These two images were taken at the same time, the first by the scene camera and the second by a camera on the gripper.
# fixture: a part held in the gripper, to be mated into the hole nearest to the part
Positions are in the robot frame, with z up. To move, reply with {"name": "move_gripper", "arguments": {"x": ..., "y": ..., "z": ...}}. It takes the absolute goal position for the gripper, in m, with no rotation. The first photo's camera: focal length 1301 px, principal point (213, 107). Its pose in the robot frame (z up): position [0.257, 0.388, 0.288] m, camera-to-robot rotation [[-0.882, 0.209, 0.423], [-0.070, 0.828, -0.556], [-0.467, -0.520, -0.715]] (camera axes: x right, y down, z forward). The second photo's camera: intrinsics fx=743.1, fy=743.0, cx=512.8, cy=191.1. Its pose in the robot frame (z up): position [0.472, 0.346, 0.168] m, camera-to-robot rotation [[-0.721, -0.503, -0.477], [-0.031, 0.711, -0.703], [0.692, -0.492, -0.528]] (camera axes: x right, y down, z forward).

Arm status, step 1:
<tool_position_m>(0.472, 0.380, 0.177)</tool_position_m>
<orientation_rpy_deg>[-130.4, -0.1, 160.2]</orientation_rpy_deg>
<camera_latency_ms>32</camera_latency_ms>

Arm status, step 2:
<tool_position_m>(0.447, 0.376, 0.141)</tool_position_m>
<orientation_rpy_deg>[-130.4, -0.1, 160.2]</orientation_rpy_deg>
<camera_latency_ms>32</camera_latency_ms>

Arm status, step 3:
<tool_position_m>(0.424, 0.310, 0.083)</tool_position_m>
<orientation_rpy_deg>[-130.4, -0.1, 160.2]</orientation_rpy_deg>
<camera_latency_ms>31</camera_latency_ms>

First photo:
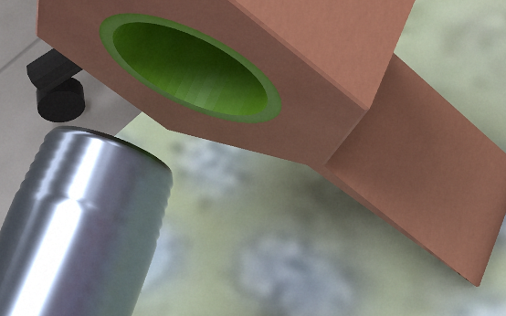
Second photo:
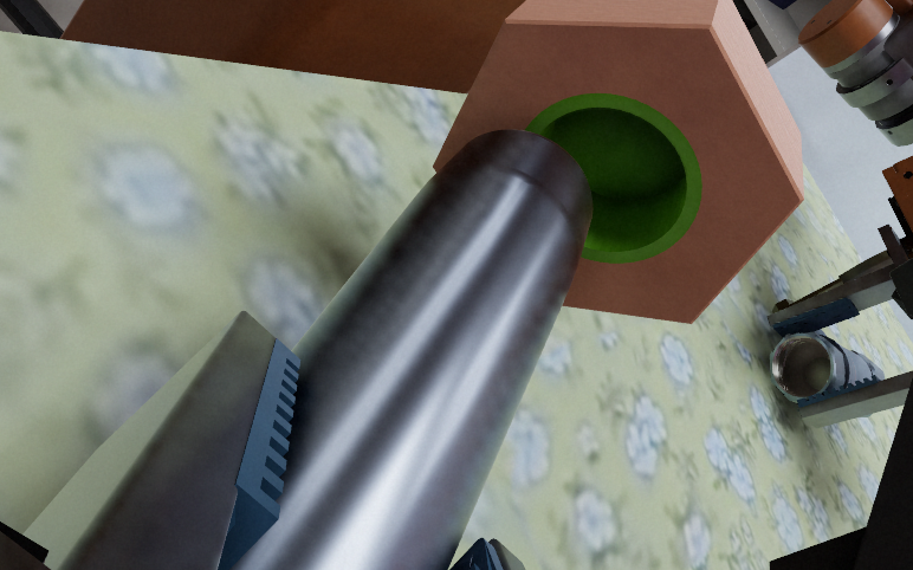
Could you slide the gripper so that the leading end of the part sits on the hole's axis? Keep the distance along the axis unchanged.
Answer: {"name": "move_gripper", "arguments": {"x": 0.411, "y": 0.315, "z": 0.087}}
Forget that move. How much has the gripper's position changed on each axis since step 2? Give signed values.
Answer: (-0.023, -0.066, -0.058)
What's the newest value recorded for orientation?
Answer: [-130.4, -0.1, 160.2]
